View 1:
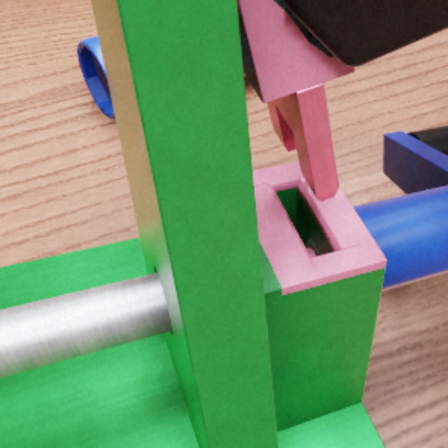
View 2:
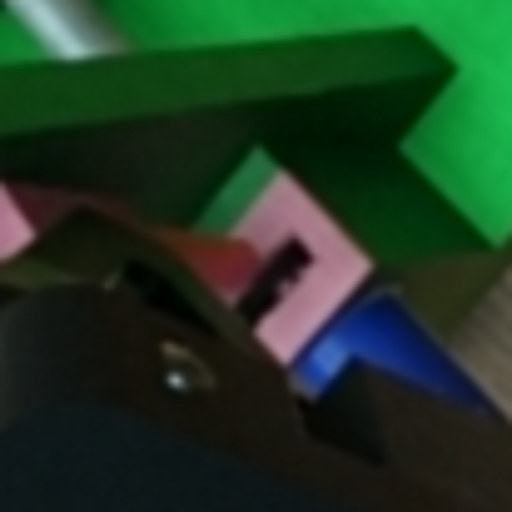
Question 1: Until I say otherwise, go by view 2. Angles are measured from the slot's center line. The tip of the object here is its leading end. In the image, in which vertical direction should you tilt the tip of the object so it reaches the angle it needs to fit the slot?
Up

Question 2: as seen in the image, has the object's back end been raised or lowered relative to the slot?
it's been raised.

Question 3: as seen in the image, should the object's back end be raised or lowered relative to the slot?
it should be lowered.

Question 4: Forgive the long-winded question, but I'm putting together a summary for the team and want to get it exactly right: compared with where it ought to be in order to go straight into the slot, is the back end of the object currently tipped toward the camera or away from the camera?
Away

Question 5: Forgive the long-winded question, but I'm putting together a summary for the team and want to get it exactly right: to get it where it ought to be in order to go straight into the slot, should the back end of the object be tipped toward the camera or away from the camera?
Toward

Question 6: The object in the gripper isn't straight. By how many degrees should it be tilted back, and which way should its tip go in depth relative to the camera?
9°, tip away from the camera
